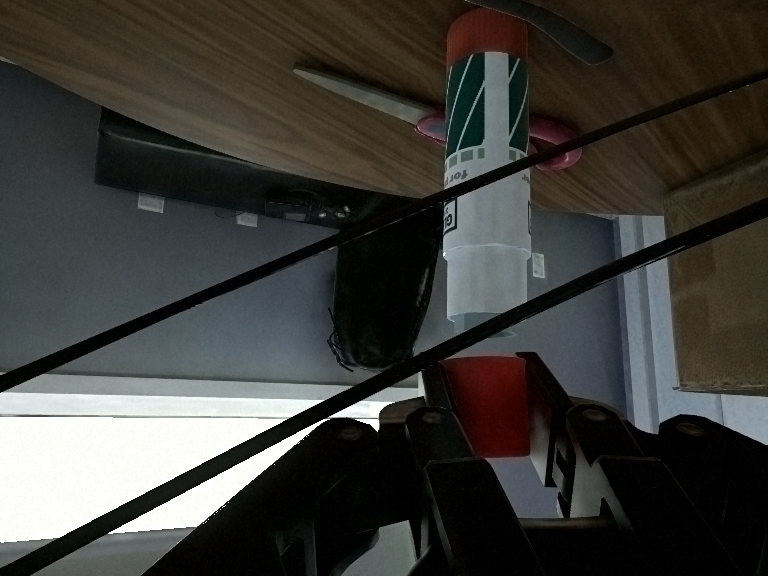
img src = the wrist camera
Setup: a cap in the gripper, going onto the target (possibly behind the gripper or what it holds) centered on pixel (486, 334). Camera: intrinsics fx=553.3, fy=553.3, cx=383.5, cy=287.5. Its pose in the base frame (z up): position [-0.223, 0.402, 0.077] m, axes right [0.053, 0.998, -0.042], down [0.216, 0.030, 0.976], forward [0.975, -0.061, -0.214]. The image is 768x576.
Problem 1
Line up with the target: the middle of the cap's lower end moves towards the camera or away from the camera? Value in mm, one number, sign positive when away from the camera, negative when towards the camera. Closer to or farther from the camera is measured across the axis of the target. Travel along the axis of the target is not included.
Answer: 0
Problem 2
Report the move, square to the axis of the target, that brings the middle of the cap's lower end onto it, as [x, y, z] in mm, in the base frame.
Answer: [-0.6, 1.8, 0.0]
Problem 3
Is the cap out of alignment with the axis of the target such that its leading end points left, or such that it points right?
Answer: Left
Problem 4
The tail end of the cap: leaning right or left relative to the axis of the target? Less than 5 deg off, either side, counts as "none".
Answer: none
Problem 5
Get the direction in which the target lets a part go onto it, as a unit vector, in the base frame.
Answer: [0.00, 0.00, -1.00]
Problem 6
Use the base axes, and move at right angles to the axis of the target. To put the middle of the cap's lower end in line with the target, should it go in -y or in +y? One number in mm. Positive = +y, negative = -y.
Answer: 2
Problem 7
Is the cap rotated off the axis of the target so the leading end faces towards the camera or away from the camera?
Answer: Away
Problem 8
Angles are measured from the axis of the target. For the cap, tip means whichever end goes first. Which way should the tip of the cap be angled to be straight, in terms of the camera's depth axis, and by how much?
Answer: Toward the camera, 2°
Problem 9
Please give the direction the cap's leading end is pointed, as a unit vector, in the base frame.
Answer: [0.04, -0.06, -1.00]
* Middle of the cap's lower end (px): [479, 362]
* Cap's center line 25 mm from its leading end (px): [485, 450]
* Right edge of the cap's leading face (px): [525, 360]
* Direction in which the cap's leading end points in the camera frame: [-0.01, -0.97, 0.26]
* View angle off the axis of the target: 82 deg
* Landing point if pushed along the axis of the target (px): [480, 334]
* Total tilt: 4 deg
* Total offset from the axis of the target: 2 mm
